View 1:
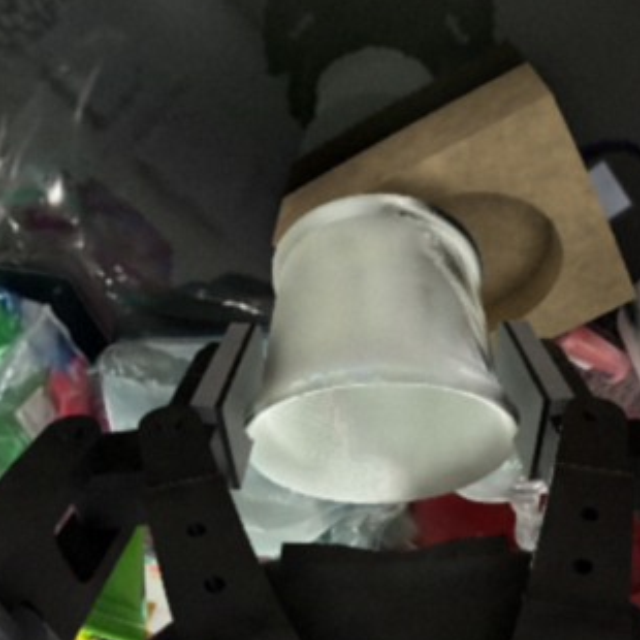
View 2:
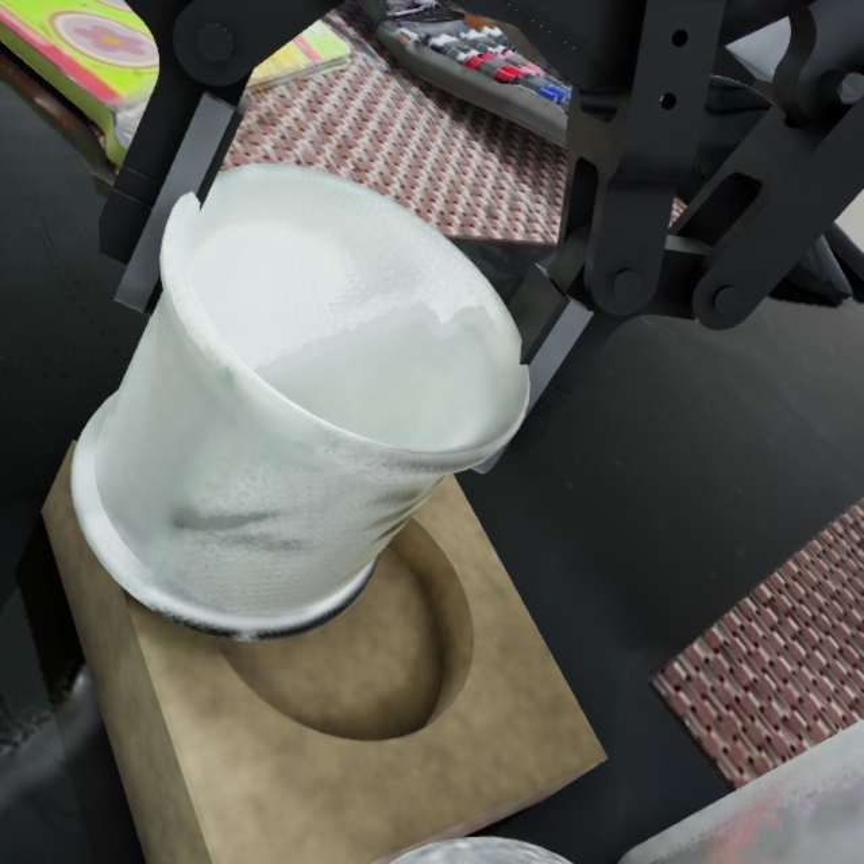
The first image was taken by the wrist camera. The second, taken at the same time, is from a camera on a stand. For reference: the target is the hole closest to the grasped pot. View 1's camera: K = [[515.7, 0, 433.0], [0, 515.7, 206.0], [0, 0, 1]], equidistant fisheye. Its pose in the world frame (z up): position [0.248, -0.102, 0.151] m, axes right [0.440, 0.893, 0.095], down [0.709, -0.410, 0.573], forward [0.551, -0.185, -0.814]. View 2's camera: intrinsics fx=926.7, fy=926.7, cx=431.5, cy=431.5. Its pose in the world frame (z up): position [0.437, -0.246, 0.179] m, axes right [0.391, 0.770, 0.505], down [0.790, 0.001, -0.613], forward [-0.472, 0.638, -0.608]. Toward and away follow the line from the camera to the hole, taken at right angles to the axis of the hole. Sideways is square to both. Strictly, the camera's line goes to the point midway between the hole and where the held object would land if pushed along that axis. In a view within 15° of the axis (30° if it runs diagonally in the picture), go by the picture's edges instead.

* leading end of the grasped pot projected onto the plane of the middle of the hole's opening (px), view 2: (221, 521)
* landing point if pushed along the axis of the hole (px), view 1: (377, 260)
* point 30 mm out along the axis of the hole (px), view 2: (413, 517)
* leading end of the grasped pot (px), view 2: (233, 502)
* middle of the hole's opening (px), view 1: (468, 273)
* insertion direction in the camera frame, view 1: [-0.09, -0.57, 0.81]
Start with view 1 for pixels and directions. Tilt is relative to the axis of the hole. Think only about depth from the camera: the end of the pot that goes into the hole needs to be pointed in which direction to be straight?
Away from the camera
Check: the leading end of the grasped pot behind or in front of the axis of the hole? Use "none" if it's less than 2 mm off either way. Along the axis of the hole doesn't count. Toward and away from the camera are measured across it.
in front
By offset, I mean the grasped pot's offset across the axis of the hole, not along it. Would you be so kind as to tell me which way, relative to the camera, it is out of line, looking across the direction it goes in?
Toward the camera
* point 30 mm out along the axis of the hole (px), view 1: (482, 342)
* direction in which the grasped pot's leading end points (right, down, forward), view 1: [-0.08, -0.60, 0.80]
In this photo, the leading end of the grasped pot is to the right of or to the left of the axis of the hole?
left
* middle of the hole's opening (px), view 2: (344, 594)
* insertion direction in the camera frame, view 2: [-0.51, 0.61, 0.61]
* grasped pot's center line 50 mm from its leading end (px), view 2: (338, 343)
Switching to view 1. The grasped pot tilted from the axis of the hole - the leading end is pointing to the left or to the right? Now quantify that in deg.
right, 1 deg
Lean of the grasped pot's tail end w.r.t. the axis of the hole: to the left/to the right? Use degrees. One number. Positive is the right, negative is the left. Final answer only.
-1
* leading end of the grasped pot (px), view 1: (377, 275)
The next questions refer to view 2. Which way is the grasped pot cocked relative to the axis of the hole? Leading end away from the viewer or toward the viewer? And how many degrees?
away, 2 deg
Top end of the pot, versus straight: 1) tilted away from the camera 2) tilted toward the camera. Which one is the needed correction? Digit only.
1
